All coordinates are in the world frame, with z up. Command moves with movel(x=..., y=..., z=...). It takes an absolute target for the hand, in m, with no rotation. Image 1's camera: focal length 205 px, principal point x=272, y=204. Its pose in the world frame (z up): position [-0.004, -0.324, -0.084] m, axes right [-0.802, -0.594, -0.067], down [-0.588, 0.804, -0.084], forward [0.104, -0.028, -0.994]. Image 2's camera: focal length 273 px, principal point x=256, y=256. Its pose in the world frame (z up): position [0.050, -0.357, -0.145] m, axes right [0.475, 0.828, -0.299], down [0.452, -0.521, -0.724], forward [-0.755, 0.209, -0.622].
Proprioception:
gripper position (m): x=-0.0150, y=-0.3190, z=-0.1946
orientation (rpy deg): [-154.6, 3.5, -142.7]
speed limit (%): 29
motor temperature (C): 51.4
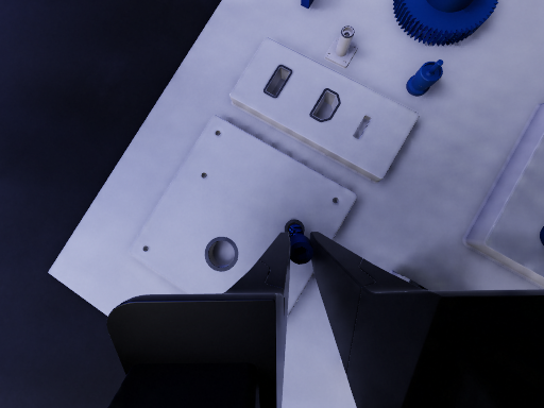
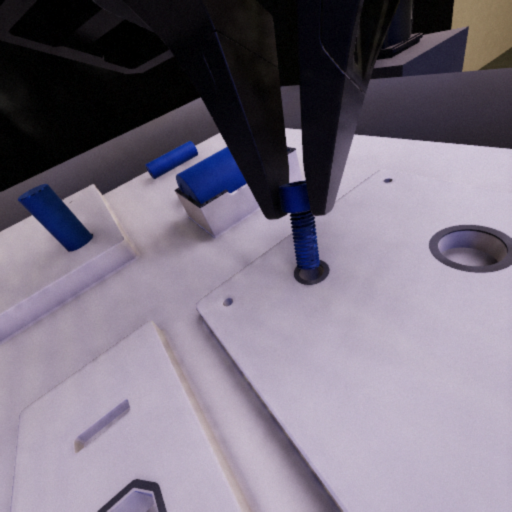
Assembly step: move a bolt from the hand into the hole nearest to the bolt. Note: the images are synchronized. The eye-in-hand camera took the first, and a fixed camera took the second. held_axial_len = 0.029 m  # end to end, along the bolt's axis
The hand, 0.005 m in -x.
movel(x=-0.0200, y=-0.3190, z=-0.1946)

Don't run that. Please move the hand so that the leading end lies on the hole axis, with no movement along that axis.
movel(x=-0.0146, y=-0.3187, z=-0.1946)
